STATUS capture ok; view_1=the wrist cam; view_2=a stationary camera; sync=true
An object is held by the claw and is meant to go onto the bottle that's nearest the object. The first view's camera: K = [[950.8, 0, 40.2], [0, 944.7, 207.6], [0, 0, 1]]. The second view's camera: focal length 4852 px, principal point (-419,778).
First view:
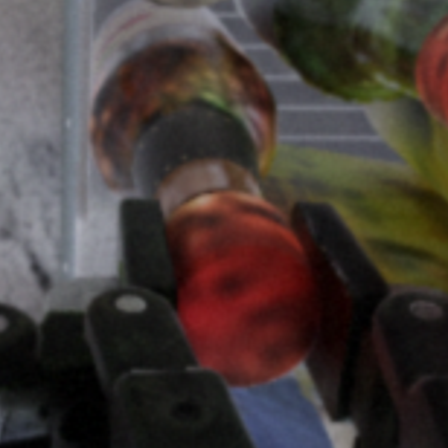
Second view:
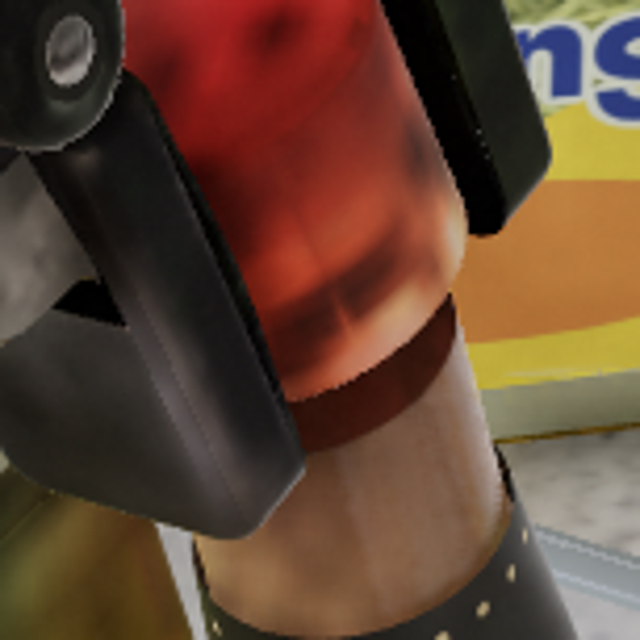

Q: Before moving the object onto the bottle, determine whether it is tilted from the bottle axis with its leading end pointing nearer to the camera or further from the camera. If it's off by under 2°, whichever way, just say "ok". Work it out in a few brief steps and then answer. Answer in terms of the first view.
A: If it were straight, the object would be seen about 24° from end-on
It's seen about 28° from end-on
Its tail end leans 28 - 24 = 4° further from the camera, so its leading end points nearer to the camera
Final answer: Nearer
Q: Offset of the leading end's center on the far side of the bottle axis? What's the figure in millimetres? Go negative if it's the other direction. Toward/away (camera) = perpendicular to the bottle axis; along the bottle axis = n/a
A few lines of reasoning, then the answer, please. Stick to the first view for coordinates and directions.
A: The first view: leading end at (222,258), bottle at (219,244)
The second view: leading end at (276,272), bottle at (298,344)
Let g be the gap along the axis, d the offset away from the first view's camera, and s the offset to the right in the first view
s ≈ -0.3 mm
In the first view it looks 2.6 mm out along the axis: 0.39 g + 0.92 d = 2.6
In the second view it looks 4.9 mm out along the axis: 0.74 g + 0.29 d - 0.61 s = 4.9
Solving: g = 6.3 mm, d = 0.1 mm
Final answer: 0.1
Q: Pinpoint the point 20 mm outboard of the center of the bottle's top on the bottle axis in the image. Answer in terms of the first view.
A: (234,290)
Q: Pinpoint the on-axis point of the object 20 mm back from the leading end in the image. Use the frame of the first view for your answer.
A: (243,316)
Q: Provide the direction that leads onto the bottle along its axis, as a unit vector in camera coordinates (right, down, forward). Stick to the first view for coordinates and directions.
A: [0.06, -0.34, 0.94]
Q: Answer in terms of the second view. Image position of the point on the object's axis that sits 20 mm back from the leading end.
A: (185,48)
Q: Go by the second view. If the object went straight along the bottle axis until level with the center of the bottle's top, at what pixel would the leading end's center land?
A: (297,341)
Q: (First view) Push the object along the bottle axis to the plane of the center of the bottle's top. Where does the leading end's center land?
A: (218,245)
